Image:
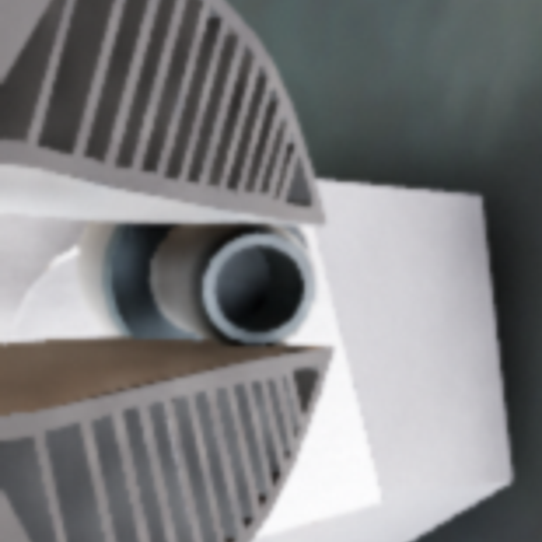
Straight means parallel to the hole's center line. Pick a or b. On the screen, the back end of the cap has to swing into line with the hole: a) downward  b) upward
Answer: b

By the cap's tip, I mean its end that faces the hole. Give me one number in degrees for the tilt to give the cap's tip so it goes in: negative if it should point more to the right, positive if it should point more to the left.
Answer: -6°

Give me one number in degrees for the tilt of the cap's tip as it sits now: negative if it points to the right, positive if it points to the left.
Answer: +6°

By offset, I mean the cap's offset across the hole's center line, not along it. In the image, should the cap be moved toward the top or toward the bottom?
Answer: Bottom

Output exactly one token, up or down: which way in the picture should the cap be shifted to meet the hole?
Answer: down

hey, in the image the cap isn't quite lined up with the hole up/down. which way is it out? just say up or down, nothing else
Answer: up

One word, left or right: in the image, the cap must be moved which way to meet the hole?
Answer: left

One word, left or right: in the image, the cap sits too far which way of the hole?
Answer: right
